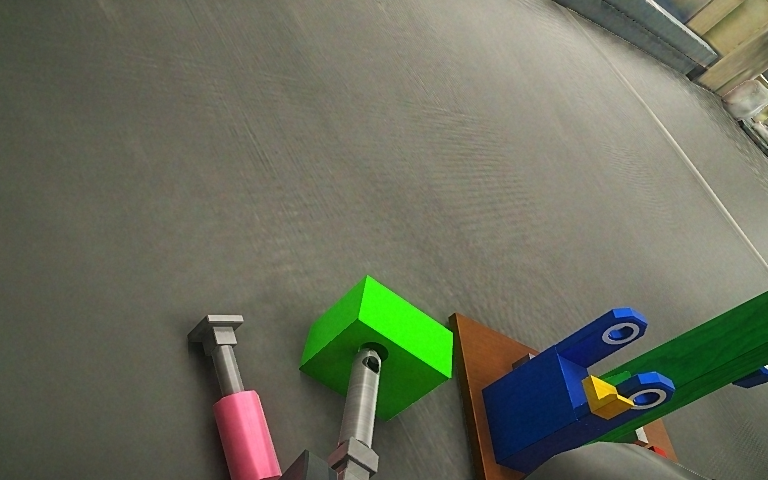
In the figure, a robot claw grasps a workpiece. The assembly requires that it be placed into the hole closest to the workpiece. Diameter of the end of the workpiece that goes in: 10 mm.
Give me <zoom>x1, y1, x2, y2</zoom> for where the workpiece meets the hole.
<zoom>300, 310, 440, 450</zoom>
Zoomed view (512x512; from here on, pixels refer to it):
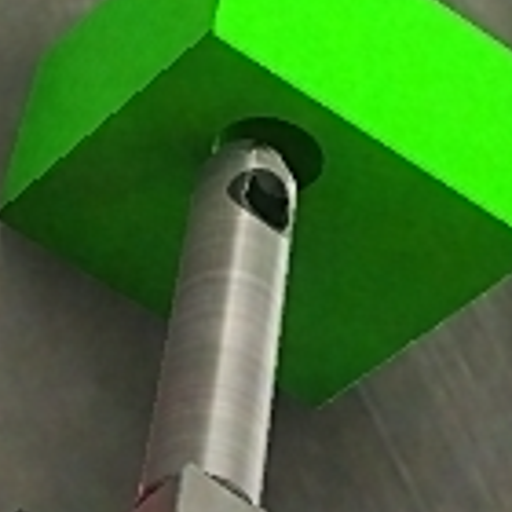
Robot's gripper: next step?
Swing the workpiece's back end 9° to the far side, pivoting on its leading end. Move the workpiece 1.8 mm right. Then guide it straight in.
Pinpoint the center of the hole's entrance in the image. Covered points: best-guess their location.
(268, 156)
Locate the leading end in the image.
(248, 166)
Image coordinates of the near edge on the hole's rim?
(275, 118)
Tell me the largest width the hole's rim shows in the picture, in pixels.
111 px
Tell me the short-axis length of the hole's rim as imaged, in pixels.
75 px
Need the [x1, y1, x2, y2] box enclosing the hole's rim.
[213, 117, 323, 194]
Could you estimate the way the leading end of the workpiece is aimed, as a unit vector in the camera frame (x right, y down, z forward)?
[0.07, -0.48, 0.88]
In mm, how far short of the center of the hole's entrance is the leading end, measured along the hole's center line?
1.8 mm
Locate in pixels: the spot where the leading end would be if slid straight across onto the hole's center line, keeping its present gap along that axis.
(266, 169)
